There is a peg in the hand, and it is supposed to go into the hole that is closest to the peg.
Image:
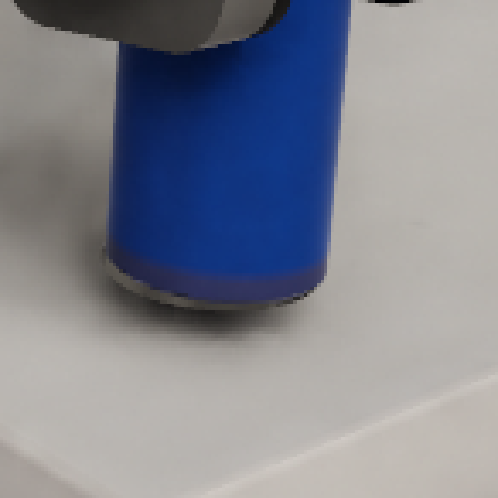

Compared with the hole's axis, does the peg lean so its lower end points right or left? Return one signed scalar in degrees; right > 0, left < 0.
-1
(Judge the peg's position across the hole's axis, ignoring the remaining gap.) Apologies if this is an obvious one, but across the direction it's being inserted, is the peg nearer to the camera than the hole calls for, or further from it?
nearer
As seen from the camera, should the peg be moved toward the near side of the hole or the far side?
far
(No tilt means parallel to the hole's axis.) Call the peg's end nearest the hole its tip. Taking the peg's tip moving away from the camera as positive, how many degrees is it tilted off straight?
-3°
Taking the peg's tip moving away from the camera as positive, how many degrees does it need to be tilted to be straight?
3°
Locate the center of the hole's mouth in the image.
x=209, y=262
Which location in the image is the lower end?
x=214, y=263
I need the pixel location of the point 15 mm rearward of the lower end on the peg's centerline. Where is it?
x=229, y=73
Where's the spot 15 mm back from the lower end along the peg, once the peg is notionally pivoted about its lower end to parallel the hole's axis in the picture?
x=225, y=76
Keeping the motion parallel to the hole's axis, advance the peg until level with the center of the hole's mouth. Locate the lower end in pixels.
x=211, y=312
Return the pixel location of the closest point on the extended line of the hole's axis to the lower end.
x=212, y=214
